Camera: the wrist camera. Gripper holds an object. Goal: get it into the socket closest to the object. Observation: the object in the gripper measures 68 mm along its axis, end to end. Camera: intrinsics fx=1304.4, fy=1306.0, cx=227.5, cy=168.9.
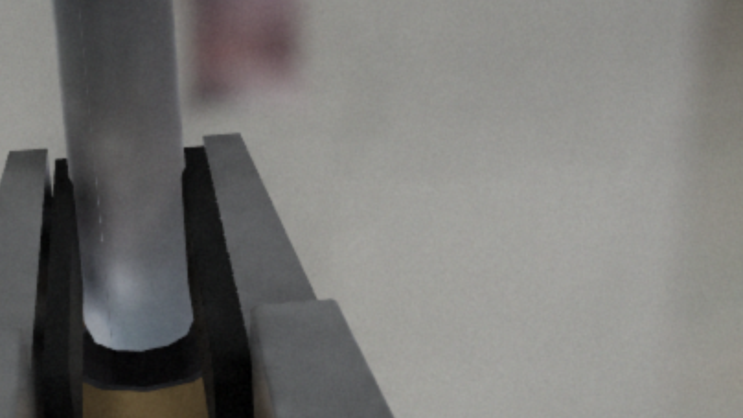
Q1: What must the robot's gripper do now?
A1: Move the object 3.7 mm to the near side. Then guide it straight in.

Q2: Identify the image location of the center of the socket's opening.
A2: [145, 348]

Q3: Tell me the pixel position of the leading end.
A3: [141, 330]

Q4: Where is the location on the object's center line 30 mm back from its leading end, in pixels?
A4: [117, 61]

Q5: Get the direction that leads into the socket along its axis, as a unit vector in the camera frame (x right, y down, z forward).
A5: [0.05, 0.94, 0.34]

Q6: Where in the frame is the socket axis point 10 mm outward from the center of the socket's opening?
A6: [138, 261]

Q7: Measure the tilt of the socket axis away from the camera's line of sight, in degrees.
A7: 62 deg

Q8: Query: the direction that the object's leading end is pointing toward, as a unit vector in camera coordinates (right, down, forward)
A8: [0.06, 0.94, 0.34]

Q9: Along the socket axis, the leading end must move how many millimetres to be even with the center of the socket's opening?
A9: 0.2 mm

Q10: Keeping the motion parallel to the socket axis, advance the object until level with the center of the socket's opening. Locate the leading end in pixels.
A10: [141, 332]

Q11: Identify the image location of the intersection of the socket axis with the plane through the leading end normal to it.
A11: [145, 346]
